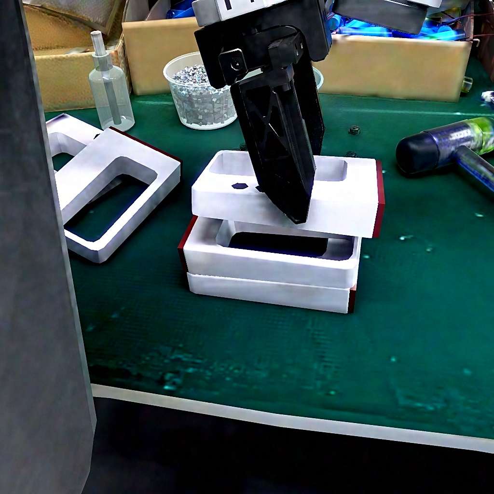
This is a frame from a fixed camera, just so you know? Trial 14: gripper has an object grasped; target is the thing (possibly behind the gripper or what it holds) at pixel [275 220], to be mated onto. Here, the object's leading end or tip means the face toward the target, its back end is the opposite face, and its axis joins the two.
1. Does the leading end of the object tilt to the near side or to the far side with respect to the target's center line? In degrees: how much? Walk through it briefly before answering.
If it were straight, the object would be seen about 53° from end-on
It's seen about 66° from end-on
Its back end leans 66 - 53 = 13° to the far side, so its leading end points to the near side
Final answer: near side, 13°
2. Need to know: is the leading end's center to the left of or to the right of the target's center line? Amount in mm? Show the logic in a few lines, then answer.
Leading end at [288, 201], target at [275, 220]
Gap along the axis ≈ 12.5 mm
Pushed straight on, it lands at [288, 218]
Its miss has a component of 13.0 px right
Scale that way ≈ 1.67 px/mm
Offset = 13.0 / 1.67 = 7.8 mm
Final answer: right, 7.8 mm
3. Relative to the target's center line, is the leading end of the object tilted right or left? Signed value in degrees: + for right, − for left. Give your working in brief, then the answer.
Leading end at [288, 201]
10 mm back along its center line: [290, 185]
If it were straight, that would be at [288, 187]
The difference has a component of 1.6 px right
At about 1.75 px/mm, that's 1.6 / 1.75 = 0.9 mm
Its back end leans asin(0.9 / 10) = 5° that way, so its leading end points left
Final answer: -5
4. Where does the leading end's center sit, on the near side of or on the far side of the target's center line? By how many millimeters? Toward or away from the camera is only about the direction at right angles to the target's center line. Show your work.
Leading end at [288, 201], target at [275, 220]
Gap along the axis ≈ 12.5 mm
Pushed straight on, it lands at [288, 218]
Its miss has a component of 2.2 px to the far side
Scale that way ≈ 1.06 px/mm
Offset = 2.2 / 1.06 = 2.1 mm
Final answer: far side, 2.1 mm
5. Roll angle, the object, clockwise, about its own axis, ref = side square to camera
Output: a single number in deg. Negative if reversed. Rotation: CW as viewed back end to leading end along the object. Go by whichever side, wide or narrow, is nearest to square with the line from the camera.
5
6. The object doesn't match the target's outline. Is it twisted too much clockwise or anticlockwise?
anticlockwise
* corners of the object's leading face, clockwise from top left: [217, 172], [375, 190], [378, 239], [188, 215]
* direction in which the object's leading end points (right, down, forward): [-0.05, 0.87, 0.49]
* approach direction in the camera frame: [0.06, 0.74, 0.67]
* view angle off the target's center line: 51°
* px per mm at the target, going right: 1.7
